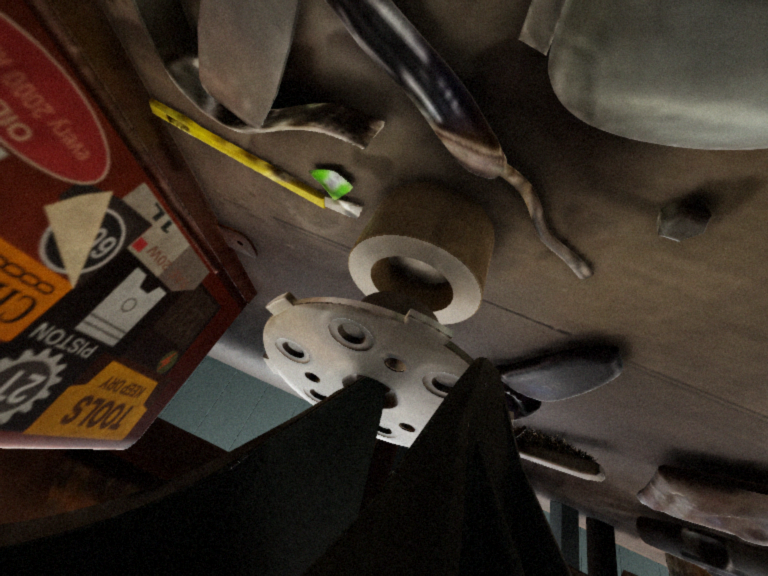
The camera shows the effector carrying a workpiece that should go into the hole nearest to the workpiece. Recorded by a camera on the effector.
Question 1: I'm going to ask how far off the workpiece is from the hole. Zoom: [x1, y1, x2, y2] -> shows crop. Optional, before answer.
[290, 200, 500, 410]
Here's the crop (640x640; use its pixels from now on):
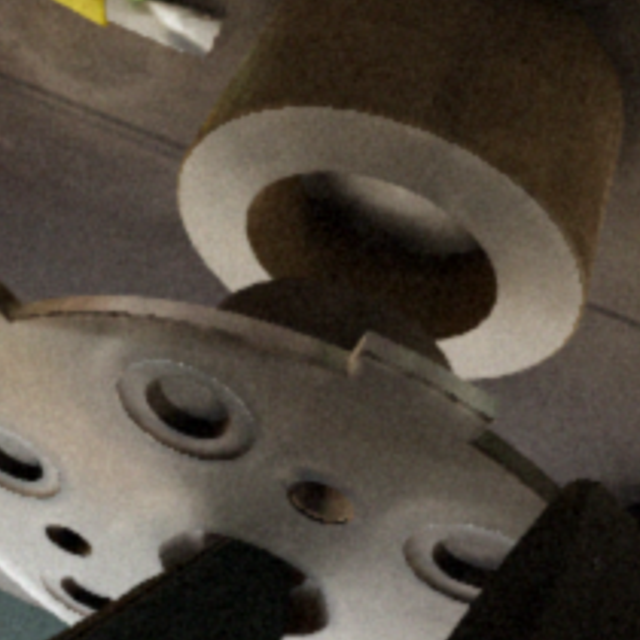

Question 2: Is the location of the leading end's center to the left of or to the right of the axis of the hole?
Right

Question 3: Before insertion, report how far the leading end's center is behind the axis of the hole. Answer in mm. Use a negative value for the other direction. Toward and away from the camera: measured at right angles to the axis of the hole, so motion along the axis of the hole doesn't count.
-0.9

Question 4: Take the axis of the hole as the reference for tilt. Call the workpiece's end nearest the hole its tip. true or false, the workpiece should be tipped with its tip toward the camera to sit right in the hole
true

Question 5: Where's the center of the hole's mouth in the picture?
(366, 265)

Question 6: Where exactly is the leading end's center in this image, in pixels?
(327, 375)

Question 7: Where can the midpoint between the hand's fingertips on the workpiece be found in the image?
(372, 500)

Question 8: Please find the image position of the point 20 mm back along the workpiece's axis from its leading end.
(291, 463)

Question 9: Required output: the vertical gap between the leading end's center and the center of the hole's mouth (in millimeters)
26.4 mm

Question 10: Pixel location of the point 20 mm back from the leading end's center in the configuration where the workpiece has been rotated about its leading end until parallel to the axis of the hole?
(287, 474)

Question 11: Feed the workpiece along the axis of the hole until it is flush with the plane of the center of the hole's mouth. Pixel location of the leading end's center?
(371, 265)

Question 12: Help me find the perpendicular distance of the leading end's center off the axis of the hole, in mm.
1.3 mm
